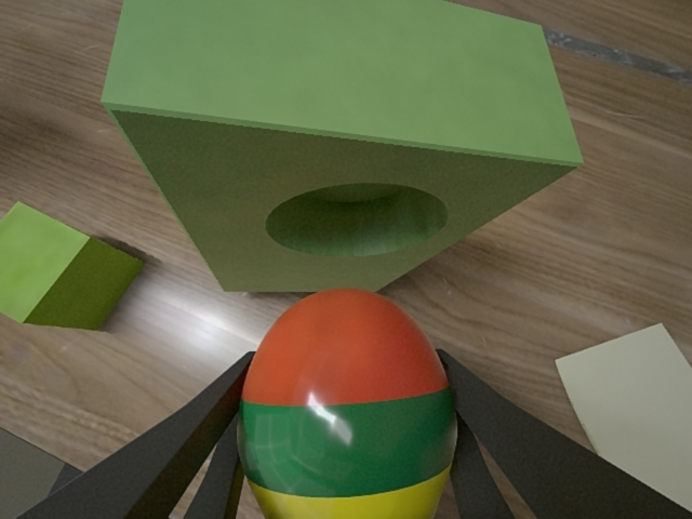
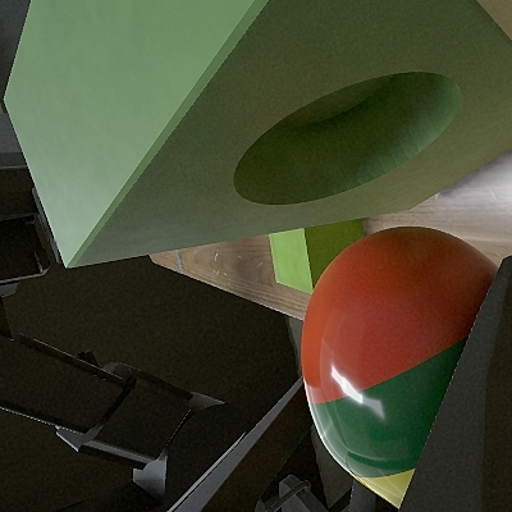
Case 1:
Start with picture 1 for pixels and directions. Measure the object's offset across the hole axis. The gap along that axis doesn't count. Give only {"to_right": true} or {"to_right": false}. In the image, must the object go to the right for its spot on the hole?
{"to_right": true}
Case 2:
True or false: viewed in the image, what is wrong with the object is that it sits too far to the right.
False
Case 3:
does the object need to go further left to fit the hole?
no
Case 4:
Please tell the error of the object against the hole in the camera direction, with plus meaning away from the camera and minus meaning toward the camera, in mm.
-4 mm
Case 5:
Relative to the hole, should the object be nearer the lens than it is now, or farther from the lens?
Farther
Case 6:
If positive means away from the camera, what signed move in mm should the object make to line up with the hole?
+4 mm
